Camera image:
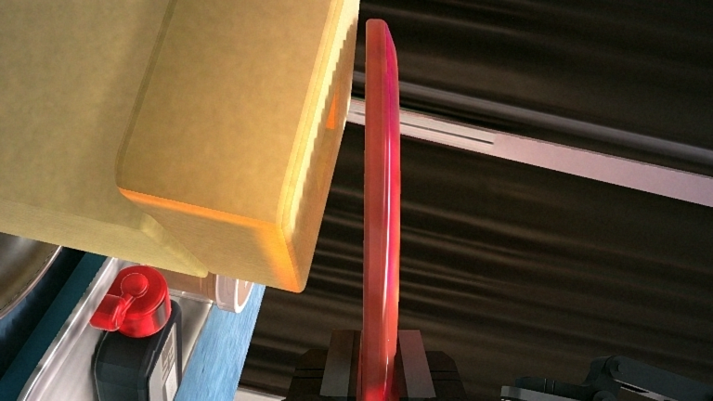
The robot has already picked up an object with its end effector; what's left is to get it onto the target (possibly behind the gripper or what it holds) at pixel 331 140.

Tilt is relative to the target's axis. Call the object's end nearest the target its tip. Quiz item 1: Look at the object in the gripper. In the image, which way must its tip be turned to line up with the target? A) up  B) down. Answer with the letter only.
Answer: A
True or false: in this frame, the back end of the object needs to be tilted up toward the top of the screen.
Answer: False
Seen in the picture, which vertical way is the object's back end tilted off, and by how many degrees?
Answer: Up, 11°
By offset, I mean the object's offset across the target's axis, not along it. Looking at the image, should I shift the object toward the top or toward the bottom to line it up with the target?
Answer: Shift it toward the top of the image.
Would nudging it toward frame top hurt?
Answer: No
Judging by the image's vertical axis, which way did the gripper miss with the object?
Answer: Down
